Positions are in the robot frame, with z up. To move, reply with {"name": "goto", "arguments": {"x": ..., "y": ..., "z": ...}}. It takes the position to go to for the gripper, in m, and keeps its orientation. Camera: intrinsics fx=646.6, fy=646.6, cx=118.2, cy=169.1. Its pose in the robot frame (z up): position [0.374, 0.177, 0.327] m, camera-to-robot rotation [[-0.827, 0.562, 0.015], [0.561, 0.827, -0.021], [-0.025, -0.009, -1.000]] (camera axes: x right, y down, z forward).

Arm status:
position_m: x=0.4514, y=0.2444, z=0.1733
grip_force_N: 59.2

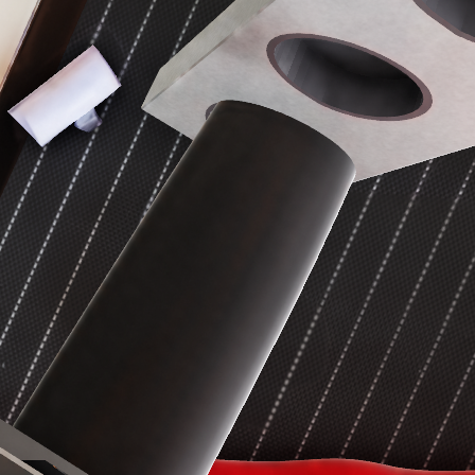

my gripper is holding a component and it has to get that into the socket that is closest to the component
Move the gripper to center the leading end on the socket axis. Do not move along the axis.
{"name": "goto", "arguments": {"x": 0.4453, "y": 0.2520, "z": 0.1769}}
